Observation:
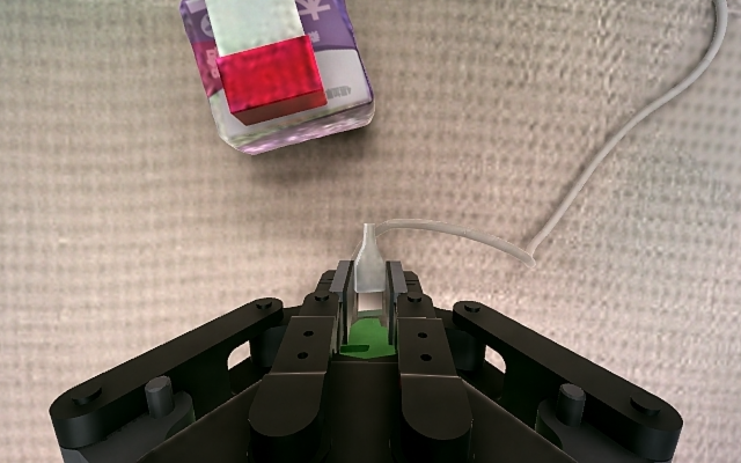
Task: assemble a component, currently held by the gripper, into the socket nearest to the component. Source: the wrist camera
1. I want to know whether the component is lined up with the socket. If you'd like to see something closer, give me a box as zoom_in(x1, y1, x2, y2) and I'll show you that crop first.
zoom_in(290, 180, 470, 360)
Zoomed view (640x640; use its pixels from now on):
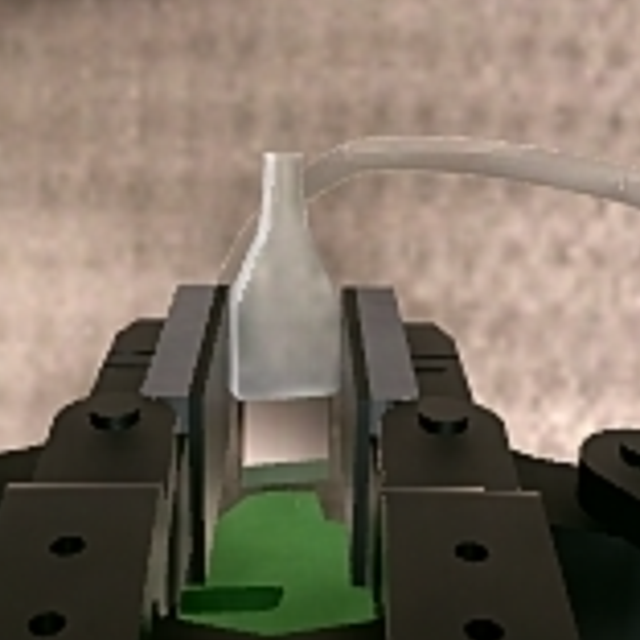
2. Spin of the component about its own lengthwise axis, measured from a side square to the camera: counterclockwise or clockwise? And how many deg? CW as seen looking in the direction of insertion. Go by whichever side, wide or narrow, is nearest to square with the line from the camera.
counterclockwise, 13°
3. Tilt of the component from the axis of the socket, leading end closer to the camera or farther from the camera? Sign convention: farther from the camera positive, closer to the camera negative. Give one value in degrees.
+1
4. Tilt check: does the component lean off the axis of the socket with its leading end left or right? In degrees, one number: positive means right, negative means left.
-6
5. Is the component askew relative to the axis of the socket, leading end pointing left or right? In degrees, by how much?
left, 6°
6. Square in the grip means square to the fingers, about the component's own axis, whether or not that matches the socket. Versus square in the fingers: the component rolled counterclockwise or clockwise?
counterclockwise
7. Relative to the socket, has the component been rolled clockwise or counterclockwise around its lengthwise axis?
counterclockwise
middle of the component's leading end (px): (284, 480)
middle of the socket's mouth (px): (224, 599)
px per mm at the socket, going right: 7.5
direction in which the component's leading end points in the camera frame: [0.00, 1.00, 0.08]
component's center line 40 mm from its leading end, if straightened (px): (252, 184)
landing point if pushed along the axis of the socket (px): (295, 587)
